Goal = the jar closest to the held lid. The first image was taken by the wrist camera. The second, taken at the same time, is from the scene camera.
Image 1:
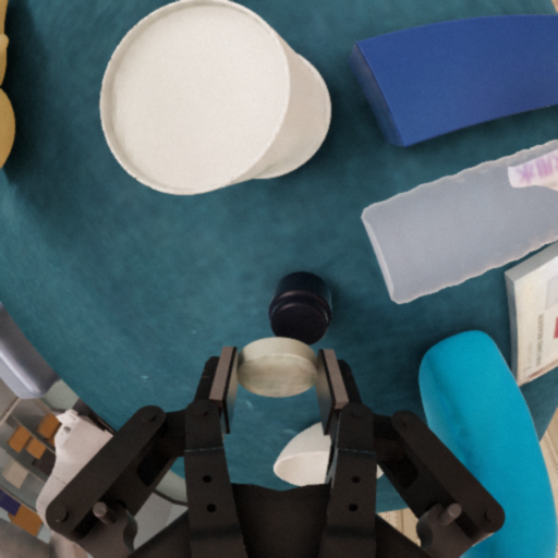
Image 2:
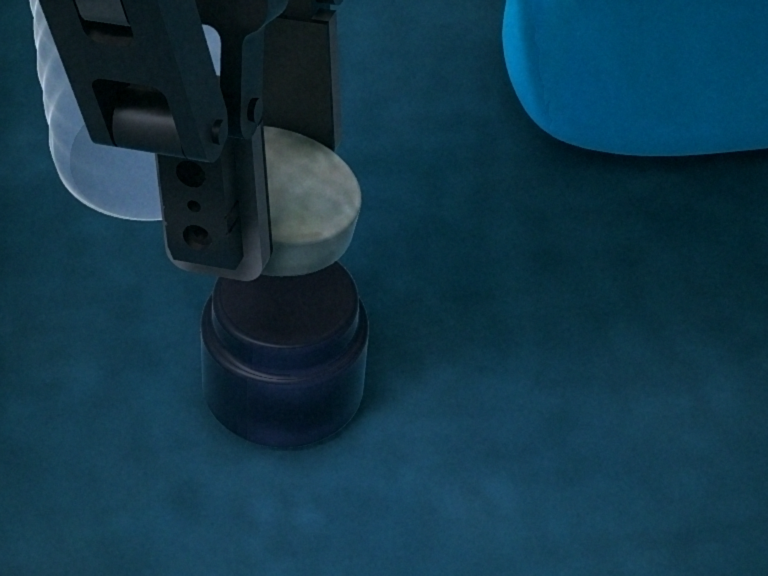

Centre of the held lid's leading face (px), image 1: [277, 361]
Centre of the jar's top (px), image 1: [298, 327]
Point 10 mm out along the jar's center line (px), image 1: [296, 338]
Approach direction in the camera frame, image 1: [0.14, -0.50, 0.86]
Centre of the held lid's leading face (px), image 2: [264, 216]
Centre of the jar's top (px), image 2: [285, 293]
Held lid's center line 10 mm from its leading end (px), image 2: [273, 182]
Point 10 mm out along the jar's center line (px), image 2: [286, 264]
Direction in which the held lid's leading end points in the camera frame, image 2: [-0.22, 0.73, 0.65]
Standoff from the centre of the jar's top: 33 mm
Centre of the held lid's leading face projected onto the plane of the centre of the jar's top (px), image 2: [262, 313]
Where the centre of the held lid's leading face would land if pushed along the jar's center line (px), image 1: [285, 321]
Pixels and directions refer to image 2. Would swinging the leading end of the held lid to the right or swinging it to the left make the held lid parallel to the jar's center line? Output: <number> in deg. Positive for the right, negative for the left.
10
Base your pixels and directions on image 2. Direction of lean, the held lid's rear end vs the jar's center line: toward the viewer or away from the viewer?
Away
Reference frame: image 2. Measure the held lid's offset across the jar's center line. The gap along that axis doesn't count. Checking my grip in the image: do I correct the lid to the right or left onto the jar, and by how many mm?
Right, 5 mm
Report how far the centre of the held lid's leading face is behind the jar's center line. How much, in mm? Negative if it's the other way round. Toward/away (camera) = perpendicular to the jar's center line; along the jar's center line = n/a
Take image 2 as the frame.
-7
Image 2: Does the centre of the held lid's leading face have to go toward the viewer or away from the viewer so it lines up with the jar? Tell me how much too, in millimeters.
Away, 7 mm
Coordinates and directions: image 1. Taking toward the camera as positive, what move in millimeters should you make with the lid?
-2 mm
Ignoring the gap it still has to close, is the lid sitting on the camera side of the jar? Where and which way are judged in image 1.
Yes
